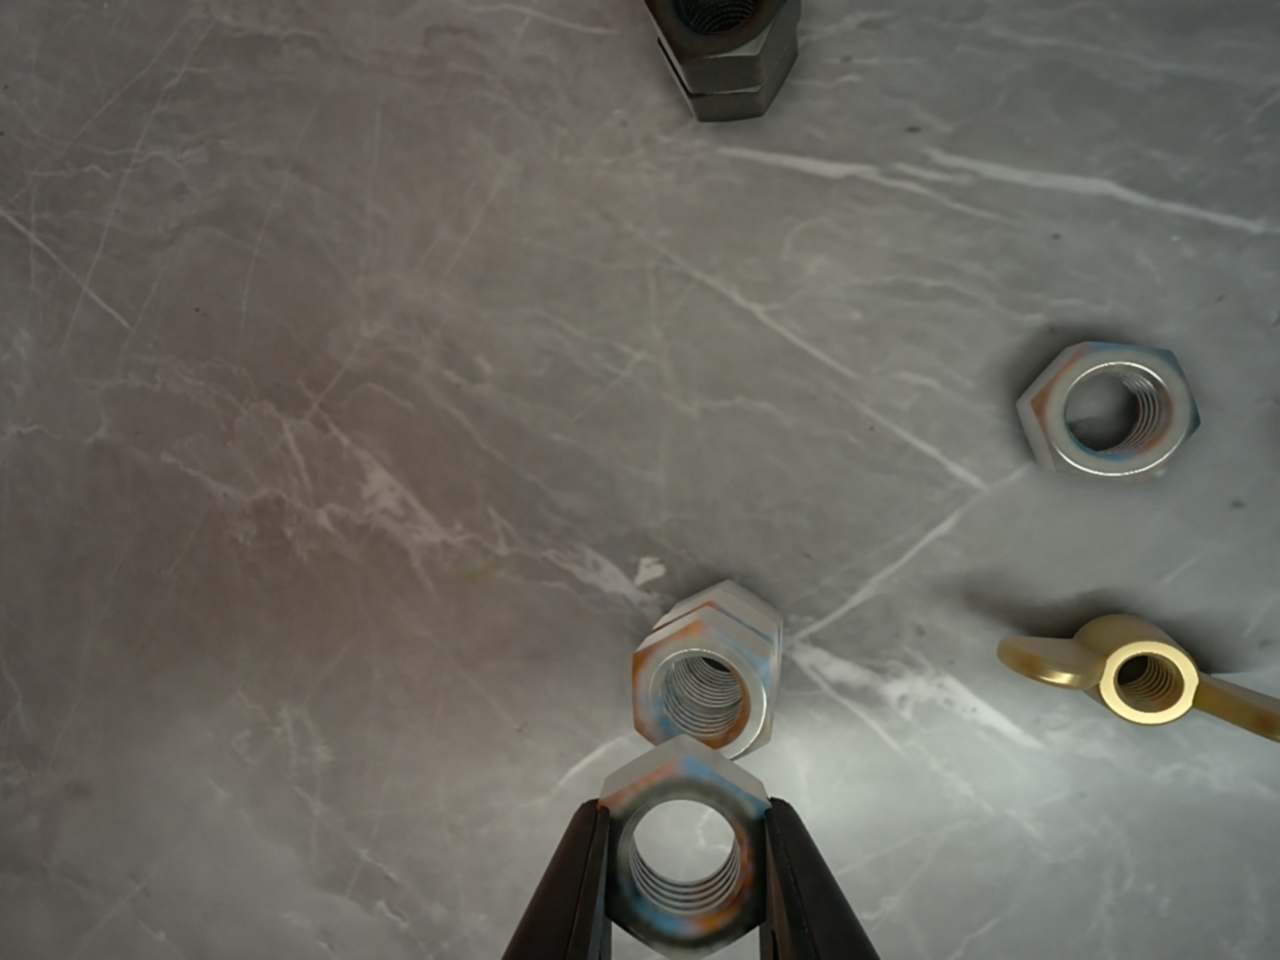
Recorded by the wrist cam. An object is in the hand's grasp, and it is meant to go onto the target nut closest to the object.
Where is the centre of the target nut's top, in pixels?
(697,701)
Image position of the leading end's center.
(683,824)
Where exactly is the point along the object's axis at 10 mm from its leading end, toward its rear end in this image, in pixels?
(684,854)
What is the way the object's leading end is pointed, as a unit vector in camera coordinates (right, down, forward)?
[0.05, 0.10, 0.99]
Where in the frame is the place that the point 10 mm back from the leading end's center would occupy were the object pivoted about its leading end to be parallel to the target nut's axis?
(668,866)
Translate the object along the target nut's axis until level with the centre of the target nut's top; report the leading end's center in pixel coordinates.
(700,773)
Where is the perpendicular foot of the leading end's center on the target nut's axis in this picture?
(678,742)
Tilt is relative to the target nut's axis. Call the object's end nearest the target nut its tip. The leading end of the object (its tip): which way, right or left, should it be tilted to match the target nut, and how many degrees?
Right, 8°
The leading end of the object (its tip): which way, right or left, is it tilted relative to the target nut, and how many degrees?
Left, 8°
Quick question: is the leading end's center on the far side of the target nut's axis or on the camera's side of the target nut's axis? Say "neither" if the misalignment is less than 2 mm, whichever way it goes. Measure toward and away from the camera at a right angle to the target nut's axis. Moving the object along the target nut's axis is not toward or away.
Far side
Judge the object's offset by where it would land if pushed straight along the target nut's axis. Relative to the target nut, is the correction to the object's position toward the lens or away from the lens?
Toward the lens
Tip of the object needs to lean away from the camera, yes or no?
No
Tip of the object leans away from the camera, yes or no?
Yes
